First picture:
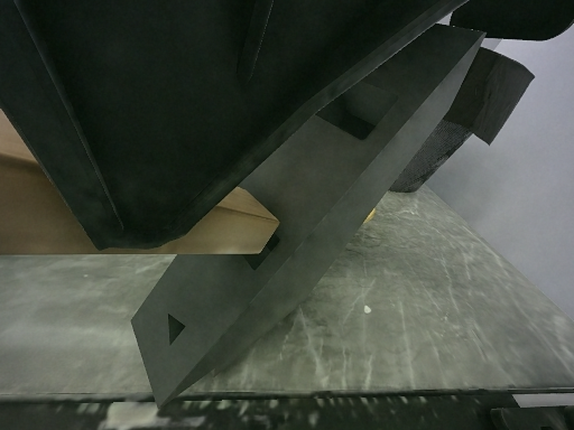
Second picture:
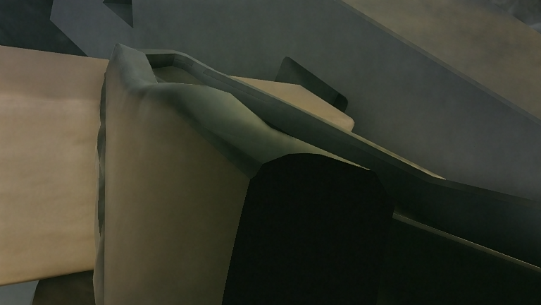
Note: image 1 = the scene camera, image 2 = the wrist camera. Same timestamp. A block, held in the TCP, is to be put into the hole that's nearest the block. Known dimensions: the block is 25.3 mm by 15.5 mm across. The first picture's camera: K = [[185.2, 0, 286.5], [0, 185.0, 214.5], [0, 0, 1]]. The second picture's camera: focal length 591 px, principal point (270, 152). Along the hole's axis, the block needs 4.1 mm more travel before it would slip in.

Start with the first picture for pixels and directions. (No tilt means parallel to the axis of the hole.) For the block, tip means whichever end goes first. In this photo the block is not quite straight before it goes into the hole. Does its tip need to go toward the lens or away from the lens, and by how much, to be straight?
Away from the lens, 6.9°
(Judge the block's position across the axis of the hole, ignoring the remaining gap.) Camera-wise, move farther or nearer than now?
Farther
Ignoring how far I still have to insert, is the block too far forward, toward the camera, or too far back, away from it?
It's too far forward.
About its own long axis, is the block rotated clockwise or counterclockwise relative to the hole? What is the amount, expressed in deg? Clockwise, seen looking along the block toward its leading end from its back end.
Counterclockwise, 4.4 deg
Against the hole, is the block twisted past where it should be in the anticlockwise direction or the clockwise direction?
anticlockwise
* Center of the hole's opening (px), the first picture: (248, 233)
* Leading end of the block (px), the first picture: (253, 219)
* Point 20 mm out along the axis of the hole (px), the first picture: (212, 229)
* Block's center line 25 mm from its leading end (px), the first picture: (195, 208)
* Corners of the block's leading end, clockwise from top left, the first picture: (246, 189), (281, 222), (260, 254), (229, 218)
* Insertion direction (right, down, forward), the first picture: [0.45, 0.15, 0.88]
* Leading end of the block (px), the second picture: (301, 160)
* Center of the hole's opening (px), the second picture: (290, 136)
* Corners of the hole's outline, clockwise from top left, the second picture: (285, 54), (350, 100), (295, 216), (240, 166)
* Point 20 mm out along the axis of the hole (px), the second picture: (218, 147)
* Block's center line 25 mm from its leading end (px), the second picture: (204, 162)
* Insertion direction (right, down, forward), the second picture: [0.67, -0.12, 0.73]
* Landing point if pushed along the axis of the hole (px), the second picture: (314, 157)
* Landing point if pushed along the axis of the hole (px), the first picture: (258, 221)
